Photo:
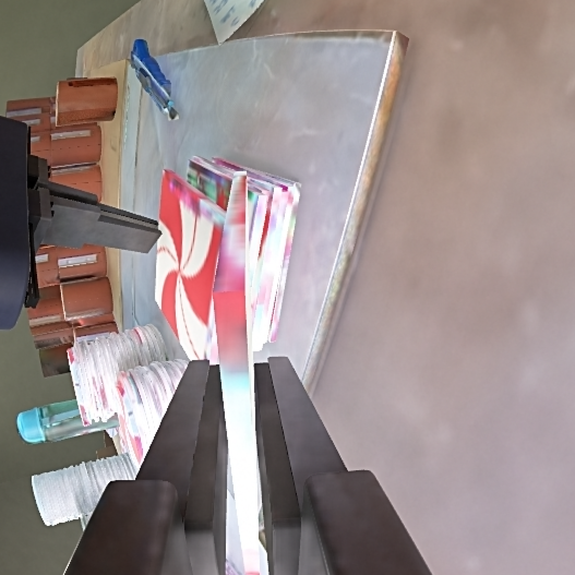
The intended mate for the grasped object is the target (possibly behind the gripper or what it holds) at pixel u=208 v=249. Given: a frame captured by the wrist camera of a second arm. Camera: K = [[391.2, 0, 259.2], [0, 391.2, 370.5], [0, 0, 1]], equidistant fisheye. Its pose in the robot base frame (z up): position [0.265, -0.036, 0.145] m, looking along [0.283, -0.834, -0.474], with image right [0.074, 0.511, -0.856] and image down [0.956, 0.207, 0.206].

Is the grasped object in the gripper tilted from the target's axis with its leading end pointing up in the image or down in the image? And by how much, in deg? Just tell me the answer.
0°

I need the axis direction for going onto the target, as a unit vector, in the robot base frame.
[0.00, 0.00, -1.00]

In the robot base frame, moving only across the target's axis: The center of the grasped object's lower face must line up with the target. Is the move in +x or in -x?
-x

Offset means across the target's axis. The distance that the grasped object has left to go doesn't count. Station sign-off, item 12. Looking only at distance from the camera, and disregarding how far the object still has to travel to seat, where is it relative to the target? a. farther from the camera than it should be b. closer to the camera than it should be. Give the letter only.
b

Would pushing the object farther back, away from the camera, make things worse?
No

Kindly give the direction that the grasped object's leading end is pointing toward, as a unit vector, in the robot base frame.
[0.00, 0.00, -1.00]

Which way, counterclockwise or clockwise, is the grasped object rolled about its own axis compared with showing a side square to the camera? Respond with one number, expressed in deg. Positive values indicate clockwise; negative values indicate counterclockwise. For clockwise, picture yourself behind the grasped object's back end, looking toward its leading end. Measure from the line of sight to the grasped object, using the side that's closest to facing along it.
29

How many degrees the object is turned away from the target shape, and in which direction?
2° clockwise

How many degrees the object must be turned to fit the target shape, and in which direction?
2° counterclockwise

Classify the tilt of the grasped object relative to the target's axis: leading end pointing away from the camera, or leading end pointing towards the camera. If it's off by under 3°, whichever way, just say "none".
none

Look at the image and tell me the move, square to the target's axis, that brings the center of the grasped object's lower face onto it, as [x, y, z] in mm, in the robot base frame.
[-11.2, -10.4, 0.0]
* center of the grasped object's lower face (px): (188, 269)
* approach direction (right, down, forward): [0.86, -0.21, 0.47]
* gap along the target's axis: 18.4 mm
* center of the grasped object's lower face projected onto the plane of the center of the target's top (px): (216, 266)
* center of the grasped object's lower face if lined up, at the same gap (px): (181, 252)
